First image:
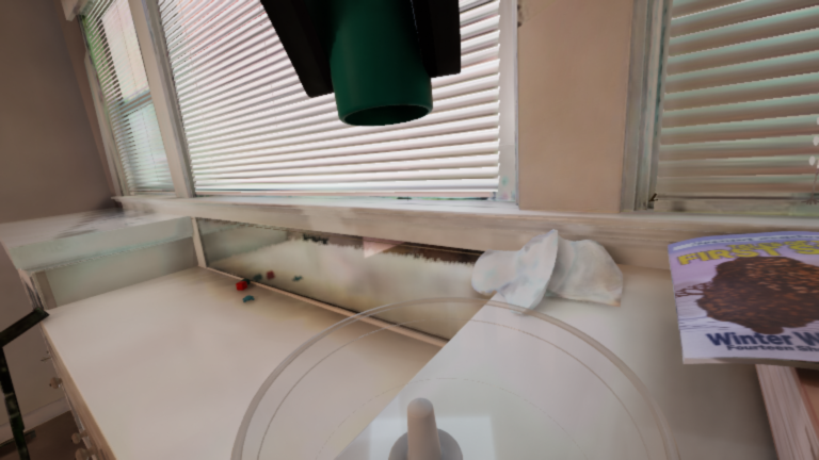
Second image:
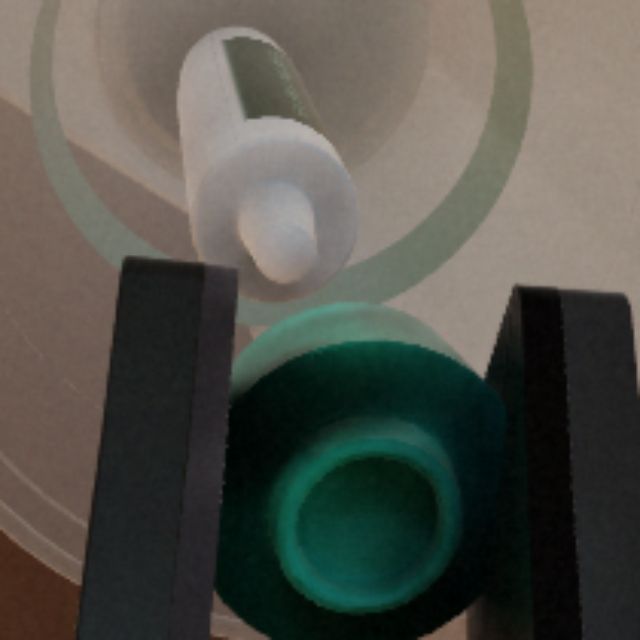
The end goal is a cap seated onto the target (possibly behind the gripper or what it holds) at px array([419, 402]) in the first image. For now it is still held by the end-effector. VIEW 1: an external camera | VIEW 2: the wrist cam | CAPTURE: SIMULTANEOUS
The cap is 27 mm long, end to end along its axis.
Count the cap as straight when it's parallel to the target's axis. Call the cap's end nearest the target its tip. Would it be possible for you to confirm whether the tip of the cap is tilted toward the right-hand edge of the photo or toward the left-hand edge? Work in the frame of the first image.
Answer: It is tilted toward the right-hand edge.
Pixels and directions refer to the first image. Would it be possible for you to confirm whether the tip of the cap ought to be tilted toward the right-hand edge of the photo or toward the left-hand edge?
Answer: It ought to be tilted toward the left-hand edge.
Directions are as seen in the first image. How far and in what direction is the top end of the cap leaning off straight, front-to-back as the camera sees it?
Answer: 7° away from the camera
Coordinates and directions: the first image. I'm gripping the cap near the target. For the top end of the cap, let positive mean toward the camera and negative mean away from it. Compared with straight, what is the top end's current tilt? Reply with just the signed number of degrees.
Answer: -7
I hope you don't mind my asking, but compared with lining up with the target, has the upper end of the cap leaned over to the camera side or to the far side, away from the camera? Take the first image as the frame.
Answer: Far side
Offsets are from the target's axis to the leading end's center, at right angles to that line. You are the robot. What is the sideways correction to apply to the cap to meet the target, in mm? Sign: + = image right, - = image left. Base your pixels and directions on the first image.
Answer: +0.9 mm
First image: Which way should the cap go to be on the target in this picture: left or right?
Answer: right
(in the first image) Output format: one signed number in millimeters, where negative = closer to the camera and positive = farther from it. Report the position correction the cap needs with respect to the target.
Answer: -3.9
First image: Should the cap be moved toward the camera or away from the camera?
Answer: toward the camera
